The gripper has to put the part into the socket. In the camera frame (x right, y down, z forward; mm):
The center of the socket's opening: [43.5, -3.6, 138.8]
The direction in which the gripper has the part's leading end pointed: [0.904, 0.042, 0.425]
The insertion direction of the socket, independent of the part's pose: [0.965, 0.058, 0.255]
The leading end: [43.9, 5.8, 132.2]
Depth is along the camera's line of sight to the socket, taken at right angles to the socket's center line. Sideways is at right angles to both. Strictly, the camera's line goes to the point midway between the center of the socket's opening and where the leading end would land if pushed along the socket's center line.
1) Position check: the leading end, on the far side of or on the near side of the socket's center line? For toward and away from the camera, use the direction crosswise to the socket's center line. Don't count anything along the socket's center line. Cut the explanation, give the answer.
near side
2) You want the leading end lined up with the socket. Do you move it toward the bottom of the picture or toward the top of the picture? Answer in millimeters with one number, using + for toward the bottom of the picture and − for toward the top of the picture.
-9.3
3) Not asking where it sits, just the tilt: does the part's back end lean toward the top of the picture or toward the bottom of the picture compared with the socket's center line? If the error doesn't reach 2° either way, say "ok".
ok
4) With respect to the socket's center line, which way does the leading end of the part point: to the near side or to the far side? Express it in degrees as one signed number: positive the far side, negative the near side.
10
